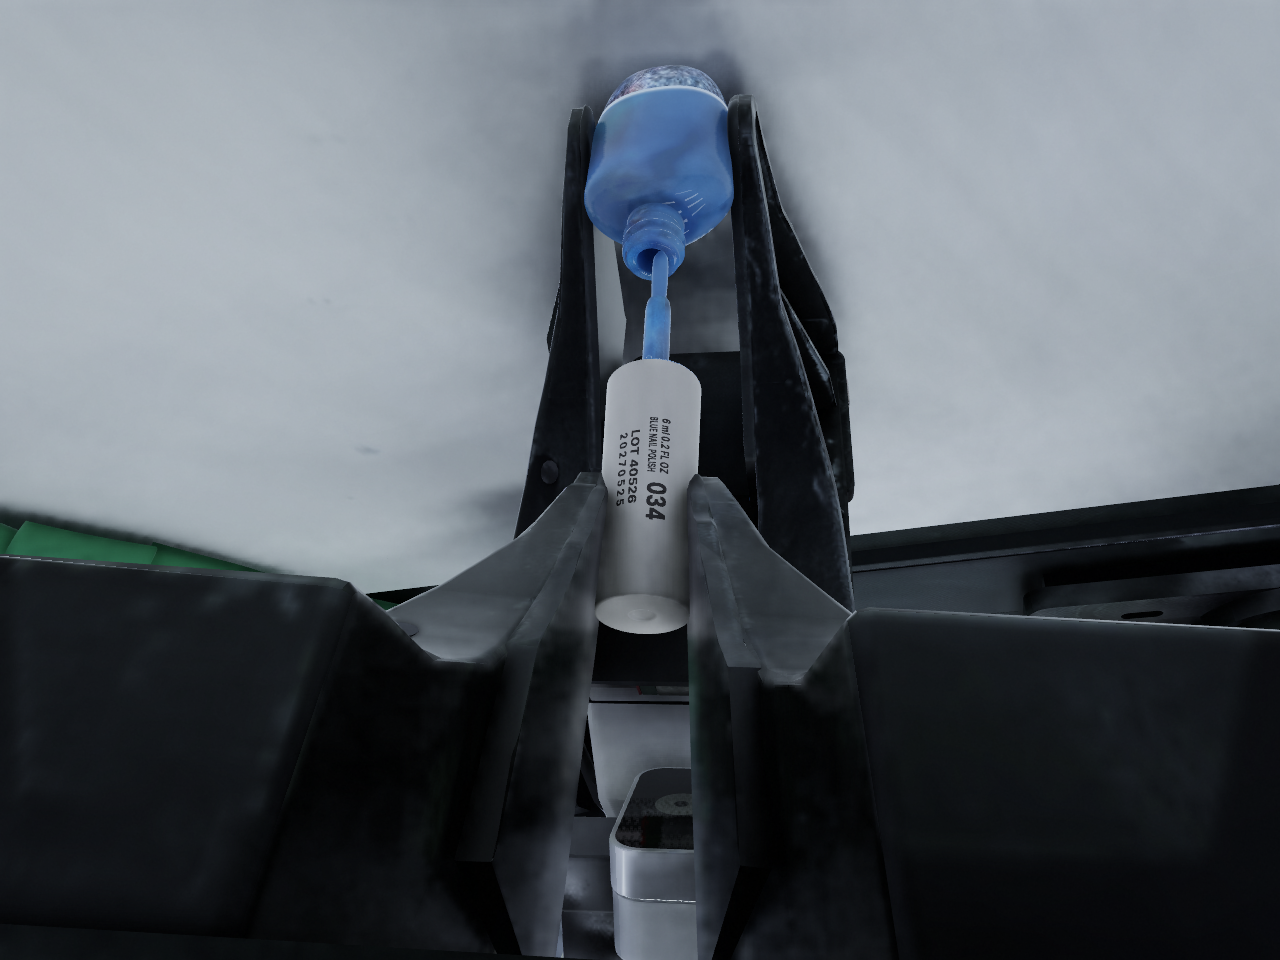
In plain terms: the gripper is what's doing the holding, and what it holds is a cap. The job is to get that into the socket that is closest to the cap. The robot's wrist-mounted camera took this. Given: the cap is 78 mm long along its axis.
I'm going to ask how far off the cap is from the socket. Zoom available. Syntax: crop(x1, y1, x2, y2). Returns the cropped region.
crop(540, 190, 740, 390)
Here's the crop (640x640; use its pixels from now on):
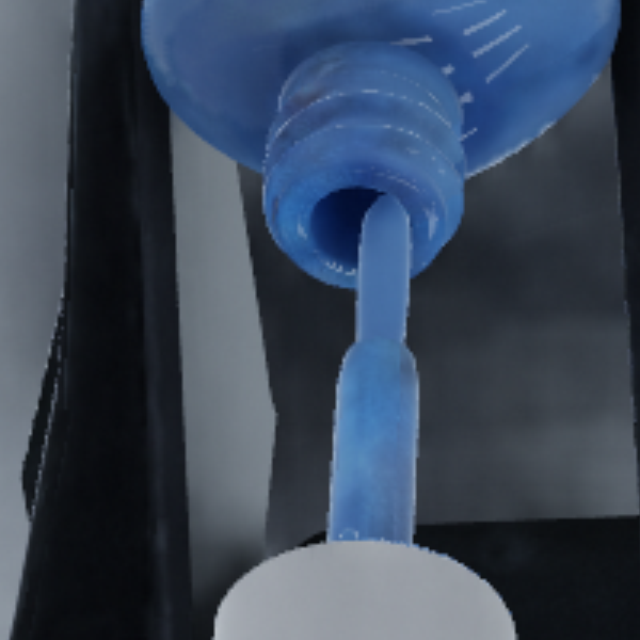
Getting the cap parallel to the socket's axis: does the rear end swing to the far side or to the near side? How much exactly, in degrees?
Near side, 1°
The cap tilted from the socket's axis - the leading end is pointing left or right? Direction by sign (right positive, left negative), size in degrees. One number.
-1
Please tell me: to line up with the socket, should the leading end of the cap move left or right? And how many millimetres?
Left, 2 mm
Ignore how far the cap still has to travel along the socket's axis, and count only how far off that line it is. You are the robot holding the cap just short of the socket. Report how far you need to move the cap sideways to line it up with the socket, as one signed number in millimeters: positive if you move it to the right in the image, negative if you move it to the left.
-2 mm
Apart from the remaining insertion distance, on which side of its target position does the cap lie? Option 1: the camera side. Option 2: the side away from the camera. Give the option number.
1
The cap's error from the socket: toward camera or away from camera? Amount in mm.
Toward camera, 2 mm.
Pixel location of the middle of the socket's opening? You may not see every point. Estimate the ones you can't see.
[359, 228]
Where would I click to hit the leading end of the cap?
[387, 202]
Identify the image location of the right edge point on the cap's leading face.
[410, 204]
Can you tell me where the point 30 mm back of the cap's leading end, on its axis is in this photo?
[368, 577]
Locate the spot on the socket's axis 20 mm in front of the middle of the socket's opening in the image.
[342, 464]
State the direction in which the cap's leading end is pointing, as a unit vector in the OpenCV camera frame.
[0.05, -0.84, 0.54]
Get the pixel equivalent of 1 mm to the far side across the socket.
12.2
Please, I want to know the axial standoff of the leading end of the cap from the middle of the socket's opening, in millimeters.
0 mm
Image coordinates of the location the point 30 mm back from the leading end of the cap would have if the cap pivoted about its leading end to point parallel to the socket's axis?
[363, 571]
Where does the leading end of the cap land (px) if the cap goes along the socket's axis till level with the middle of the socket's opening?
[387, 200]
